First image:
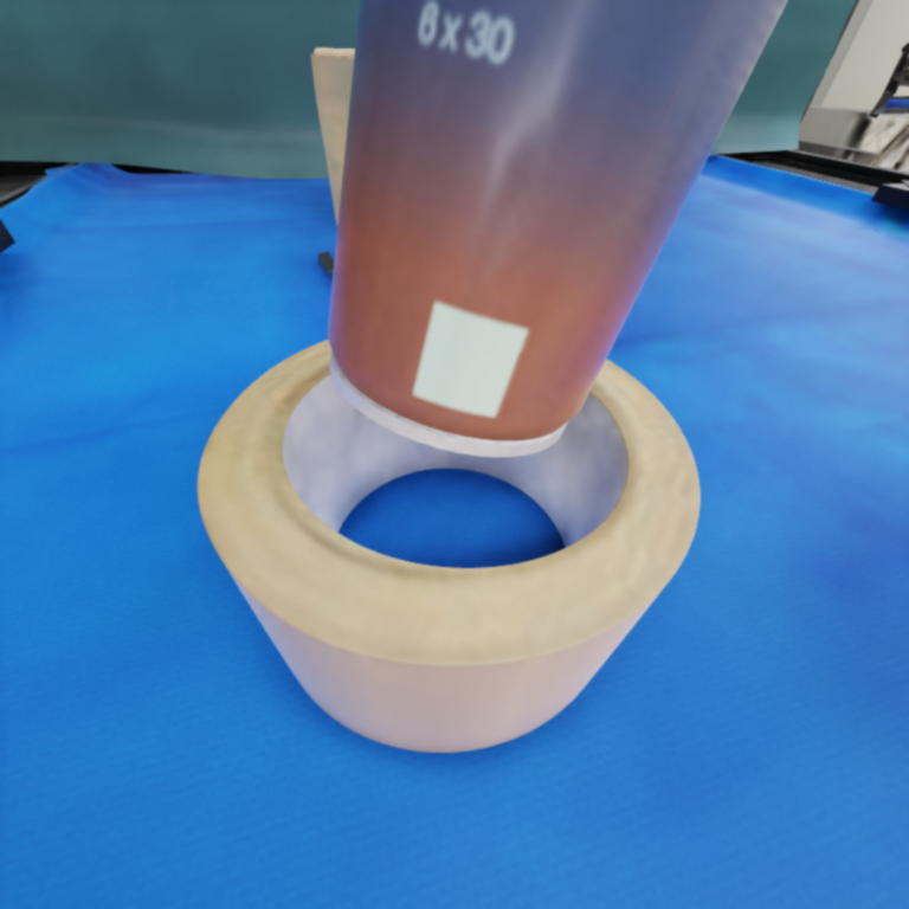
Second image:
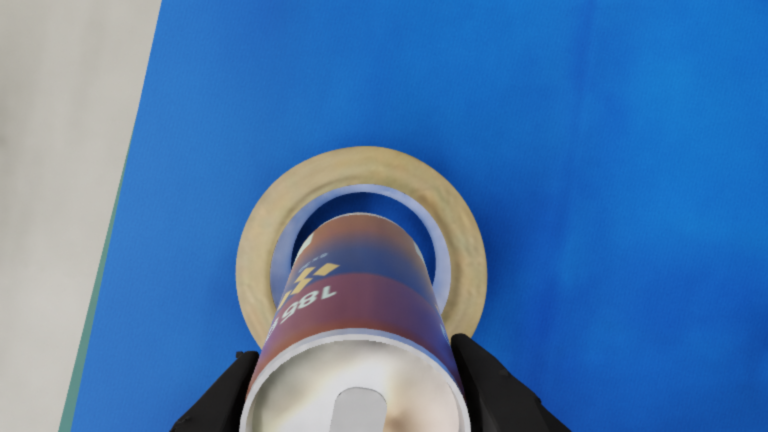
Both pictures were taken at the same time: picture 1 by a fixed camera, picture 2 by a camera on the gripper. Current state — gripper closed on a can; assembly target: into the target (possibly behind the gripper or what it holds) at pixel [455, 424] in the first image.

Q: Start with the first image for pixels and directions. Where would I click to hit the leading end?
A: [452, 384]
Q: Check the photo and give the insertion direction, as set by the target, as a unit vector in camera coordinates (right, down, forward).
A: [-0.03, 0.72, 0.69]
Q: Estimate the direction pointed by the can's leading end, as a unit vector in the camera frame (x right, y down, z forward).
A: [-0.26, 0.79, 0.55]
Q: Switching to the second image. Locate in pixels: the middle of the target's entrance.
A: [360, 272]
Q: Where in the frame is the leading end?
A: [360, 272]
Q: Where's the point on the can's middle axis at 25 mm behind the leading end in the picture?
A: [359, 297]
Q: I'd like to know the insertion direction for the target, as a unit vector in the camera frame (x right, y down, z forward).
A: [-0.02, 0.02, 1.00]
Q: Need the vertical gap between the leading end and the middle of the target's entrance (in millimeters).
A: 12 mm
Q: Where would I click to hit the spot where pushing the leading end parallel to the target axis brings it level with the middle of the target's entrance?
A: [360, 270]
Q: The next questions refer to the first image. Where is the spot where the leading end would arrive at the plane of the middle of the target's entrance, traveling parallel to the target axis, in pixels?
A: [451, 425]
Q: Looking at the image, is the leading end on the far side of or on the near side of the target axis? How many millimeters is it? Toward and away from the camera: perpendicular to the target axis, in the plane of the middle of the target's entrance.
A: 0 mm
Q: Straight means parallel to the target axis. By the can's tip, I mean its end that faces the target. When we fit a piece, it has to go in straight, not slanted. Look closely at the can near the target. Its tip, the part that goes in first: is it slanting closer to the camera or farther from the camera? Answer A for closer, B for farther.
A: A
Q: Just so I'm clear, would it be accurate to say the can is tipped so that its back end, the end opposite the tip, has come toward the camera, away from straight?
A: No
